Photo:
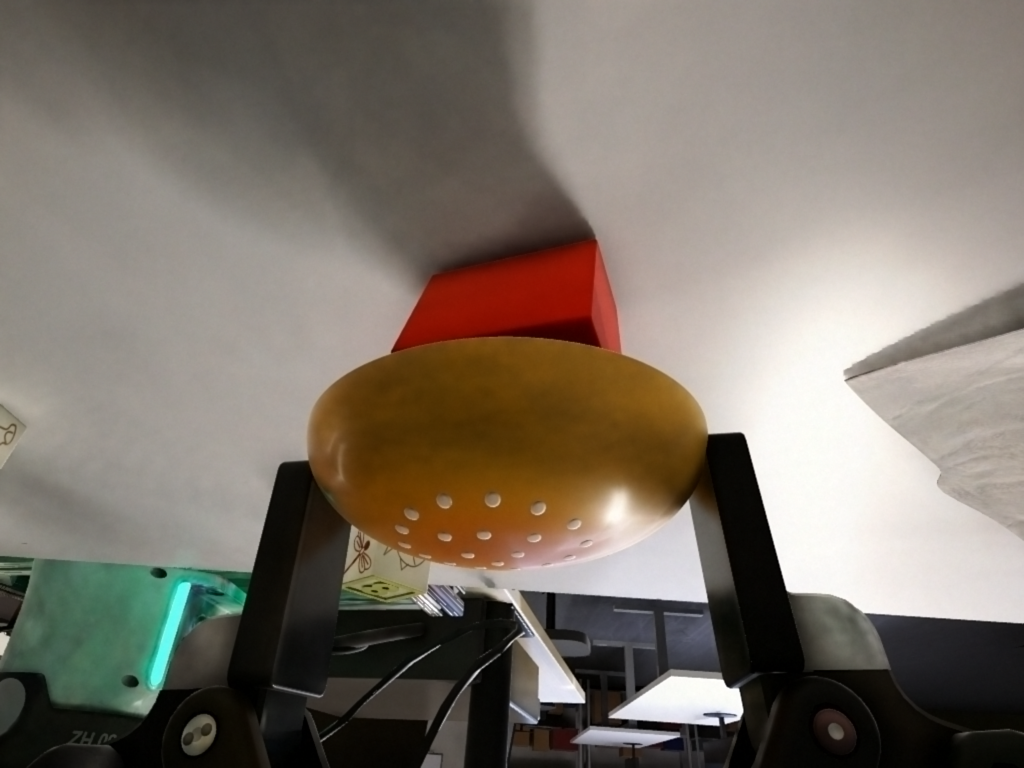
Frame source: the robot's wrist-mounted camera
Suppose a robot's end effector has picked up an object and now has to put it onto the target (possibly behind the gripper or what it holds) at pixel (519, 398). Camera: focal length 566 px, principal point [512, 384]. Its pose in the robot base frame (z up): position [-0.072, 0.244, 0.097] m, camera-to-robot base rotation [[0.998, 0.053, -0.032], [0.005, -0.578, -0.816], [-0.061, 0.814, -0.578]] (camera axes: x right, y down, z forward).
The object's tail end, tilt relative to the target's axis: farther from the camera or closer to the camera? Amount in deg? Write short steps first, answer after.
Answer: If it were straight, the object would be seen about 62° from end-on
It's seen about 64° from end-on
Its tail end leans 64 - 62 = 2° farther from the camera, so its leading end points closer to the camera
Answer: farther, 2°
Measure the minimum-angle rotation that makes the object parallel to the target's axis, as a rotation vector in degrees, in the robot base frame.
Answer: [-3, -3, 0]
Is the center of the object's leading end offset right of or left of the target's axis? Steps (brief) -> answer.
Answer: Leading end at [507, 451], target at [519, 398]
Gap along the axis ≈ 12.9 mm
Pushed straight on, it lands at [511, 396]
Its miss has a component of 8.0 px left
Scale that way ≈ 4.82 px/mm
Offset = 8.0 / 4.82 = 1.7 mm
Answer: left
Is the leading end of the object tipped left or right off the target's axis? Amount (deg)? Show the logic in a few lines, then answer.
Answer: Leading end at [507, 451]
10 mm back along its center line: [507, 500]
If it were straight, that would be at [504, 499]
The difference has a component of 3.3 px right
At about 5.44 px/mm, that's 3.3 / 5.44 = 0.6 mm
Its tail end leans asin(0.6 / 10) = 3° that way, so its leading end points left
Answer: left, 3°
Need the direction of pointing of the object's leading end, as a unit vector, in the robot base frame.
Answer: [-0.06, 0.05, -1.00]
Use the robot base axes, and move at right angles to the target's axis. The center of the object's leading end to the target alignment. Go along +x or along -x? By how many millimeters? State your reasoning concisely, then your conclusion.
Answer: Move right ≈ 1.7 mm, along [1.00, -0.03, 0.00]
Move farther from the camera ≈ 0.5 mm, along [-0.03, -1.00, 0.00]
x: 1.7 × 1.0 + 0.5 × -0.03 = 1.7 mm
Answer: +x, 1.7 mm
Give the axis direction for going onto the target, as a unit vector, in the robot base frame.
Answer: [0.00, 0.00, -1.00]
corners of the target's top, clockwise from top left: [386, 353], [592, 316], [632, 436], [469, 455]
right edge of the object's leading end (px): [697, 454]
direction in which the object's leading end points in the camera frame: [0.00, -0.84, 0.54]
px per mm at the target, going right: 4.8
